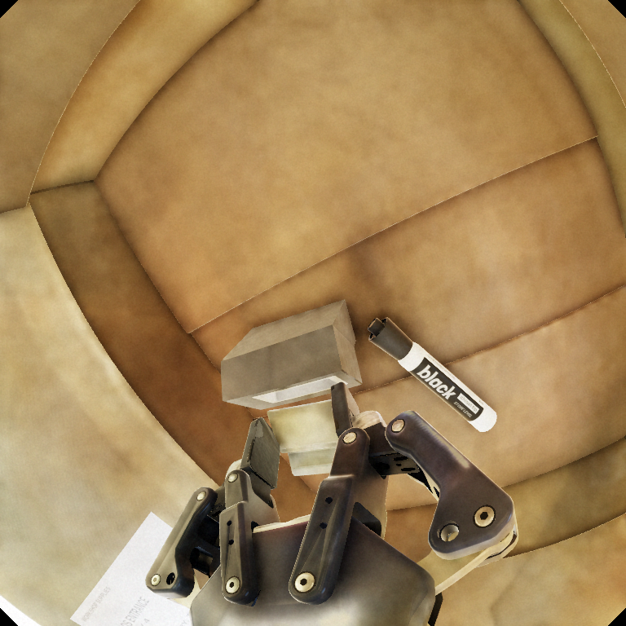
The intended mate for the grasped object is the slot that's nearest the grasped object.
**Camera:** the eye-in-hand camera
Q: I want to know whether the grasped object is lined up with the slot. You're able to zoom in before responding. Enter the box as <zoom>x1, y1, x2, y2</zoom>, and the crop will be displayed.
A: <zoom>220, 330, 410, 520</zoom>
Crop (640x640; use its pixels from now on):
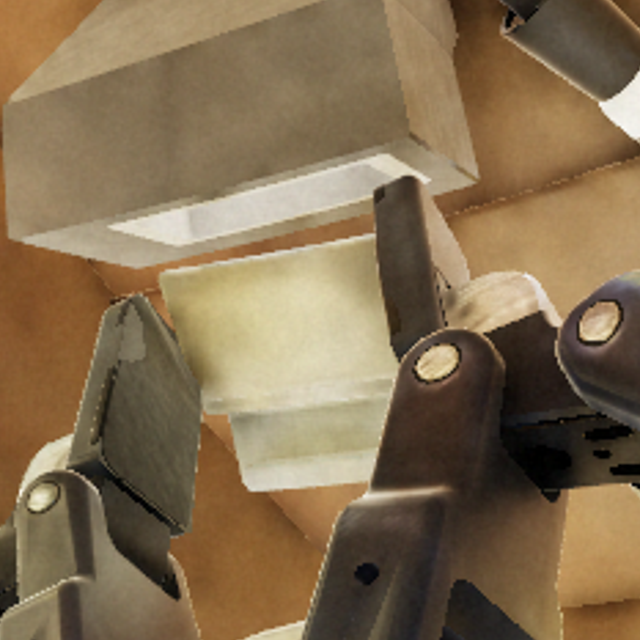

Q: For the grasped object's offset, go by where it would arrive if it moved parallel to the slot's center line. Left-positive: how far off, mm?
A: -3.1 mm

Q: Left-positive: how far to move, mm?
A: 3.1 mm

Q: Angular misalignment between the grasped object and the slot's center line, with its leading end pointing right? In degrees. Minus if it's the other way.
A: -2.3

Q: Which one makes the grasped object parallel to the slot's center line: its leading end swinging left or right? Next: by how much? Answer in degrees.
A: right, 2.3°

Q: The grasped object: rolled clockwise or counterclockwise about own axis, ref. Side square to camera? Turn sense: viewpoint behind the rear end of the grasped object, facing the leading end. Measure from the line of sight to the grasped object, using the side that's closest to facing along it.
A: counterclockwise

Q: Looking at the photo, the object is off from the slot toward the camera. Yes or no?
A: Yes

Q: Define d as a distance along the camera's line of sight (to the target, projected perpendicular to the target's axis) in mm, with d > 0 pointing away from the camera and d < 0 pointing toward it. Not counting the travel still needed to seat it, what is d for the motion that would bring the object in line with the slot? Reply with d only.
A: 6.1

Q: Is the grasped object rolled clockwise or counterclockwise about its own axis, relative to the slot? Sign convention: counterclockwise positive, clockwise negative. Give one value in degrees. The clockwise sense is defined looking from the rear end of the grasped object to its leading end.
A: -1.8

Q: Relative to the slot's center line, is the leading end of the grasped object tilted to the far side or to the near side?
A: near side

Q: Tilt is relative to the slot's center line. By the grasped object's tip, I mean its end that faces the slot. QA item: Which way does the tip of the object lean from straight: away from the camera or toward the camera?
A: The tip leans 12.9° toward the camera.

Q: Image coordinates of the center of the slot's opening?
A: [269, 206]

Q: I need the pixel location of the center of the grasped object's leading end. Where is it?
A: [295, 247]

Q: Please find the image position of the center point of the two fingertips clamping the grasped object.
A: [283, 275]

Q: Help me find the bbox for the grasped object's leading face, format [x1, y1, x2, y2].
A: [154, 219, 432, 272]

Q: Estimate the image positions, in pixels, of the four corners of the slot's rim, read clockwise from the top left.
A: [131, 223], [365, 162], [407, 185], [191, 240]

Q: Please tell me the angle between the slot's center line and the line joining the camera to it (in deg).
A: 75.9°

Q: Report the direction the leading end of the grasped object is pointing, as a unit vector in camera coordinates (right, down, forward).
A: [-0.20, -0.94, 0.27]

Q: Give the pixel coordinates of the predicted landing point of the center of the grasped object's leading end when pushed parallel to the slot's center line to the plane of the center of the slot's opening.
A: [286, 194]

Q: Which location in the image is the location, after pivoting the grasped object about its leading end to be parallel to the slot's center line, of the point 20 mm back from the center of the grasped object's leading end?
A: [314, 364]
